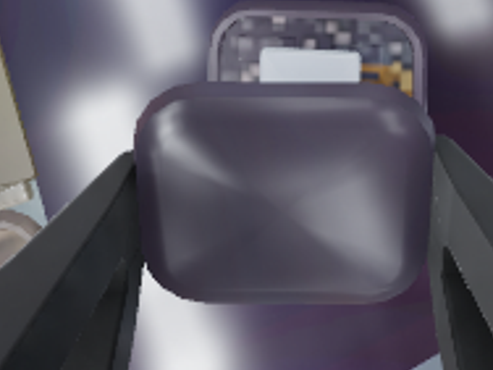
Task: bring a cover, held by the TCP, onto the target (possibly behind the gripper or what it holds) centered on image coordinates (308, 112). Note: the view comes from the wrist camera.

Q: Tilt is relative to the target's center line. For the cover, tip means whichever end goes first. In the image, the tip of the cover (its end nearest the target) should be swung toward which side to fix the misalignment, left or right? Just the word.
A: right
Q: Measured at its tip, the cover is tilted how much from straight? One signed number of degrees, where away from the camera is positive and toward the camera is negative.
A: -12°
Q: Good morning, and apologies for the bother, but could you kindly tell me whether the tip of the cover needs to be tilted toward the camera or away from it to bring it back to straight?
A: Away
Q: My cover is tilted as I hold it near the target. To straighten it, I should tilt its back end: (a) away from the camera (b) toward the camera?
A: b
